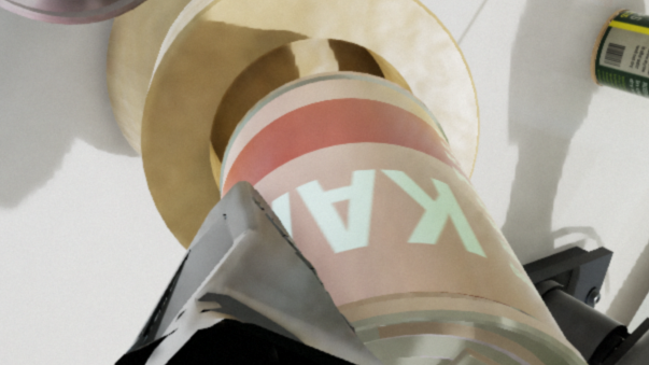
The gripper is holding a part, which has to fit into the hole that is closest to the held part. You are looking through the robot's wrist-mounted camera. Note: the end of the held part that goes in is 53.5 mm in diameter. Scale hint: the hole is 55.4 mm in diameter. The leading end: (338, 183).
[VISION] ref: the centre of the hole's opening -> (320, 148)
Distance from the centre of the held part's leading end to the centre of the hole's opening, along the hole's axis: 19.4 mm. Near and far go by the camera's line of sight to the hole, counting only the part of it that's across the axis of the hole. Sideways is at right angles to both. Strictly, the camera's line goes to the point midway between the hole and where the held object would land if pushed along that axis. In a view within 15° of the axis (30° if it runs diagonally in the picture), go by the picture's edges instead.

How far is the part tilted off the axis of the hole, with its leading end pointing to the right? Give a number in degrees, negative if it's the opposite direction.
8
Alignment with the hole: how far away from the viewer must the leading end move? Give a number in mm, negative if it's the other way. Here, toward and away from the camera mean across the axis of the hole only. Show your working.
Leading end at (338, 183), hole at (320, 148)
Gap along the axis ≈ 19.4 mm
Pushed straight in, it lands at (323, 157)
Its miss has a component of 8.7 px away from the viewer
Scale that way ≈ 3.66 px/mm
Offset = 8.7 / 3.66 = 2.4 mm
So: -2.4
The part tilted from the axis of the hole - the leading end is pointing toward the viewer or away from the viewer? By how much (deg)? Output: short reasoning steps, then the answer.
Leading end at (338, 183)
50 mm back along its center line: (369, 321)
If it were straight, that would be at (400, 288)
The difference has a component of 15.2 px away from the viewer
At about 5.06 px/mm, that's 15.2 / 5.06 = 3.0 mm
Its tail end leans asin(3.0 / 50) = 3° that way, so its leading end points toward the viewer
So: Toward, 3 degrees
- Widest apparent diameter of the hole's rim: 217 px
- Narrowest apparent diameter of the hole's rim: 204 px
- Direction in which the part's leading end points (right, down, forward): [-0.13, -0.49, 0.86]
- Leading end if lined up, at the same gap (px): (335, 173)
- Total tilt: 9 degrees
